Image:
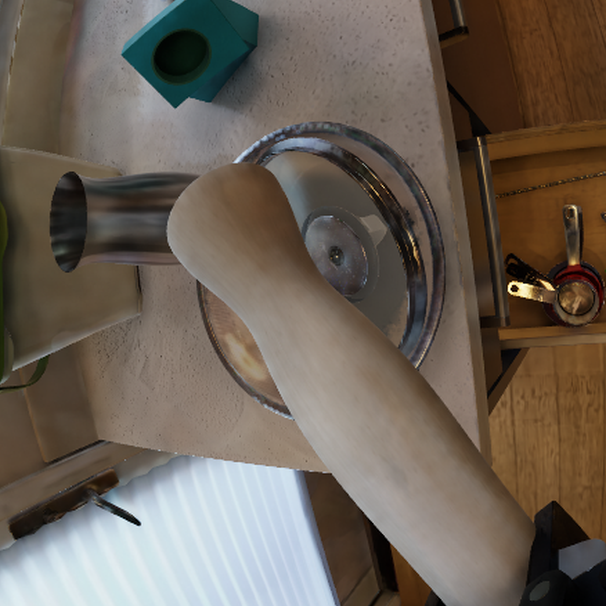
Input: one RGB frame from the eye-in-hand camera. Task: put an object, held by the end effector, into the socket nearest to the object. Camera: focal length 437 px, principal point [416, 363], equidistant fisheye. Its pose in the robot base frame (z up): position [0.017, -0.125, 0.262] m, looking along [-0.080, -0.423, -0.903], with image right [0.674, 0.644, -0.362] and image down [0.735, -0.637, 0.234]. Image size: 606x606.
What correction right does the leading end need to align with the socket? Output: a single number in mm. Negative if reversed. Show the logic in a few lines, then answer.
Leading end at [221, 211], socket at [181, 57]
Gap along the axis ≈ 252.6 mm
Pushed straight in, it lands at [182, 53]
Its miss has a component of 2.2 px right
Scale that way ≈ 1.23 px/mm
Offset = 2.2 / 1.23 = 1.8 mm
So: -1.8
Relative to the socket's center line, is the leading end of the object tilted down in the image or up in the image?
Up
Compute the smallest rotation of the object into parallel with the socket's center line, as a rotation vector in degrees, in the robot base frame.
[0, -16, 0]
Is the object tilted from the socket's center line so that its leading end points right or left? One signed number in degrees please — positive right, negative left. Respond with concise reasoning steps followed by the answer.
Leading end at [221, 211]
50 mm back along its center line: [289, 308]
If it were straight, that would be at [252, 306]
The difference has a component of 32.9 px right
At about 3.37 px/mm, that's 32.9 / 3.37 = 9.8 mm
Its rear end leans asin(9.8 / 50) = 11° that way, so its leading end points left
So: -11
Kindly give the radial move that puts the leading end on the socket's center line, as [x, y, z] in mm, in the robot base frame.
[0.3, -3.1, -0.7]
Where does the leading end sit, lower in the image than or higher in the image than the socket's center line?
Higher
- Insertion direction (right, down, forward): [-0.46, -0.77, 0.45]
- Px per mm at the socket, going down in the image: 1.1
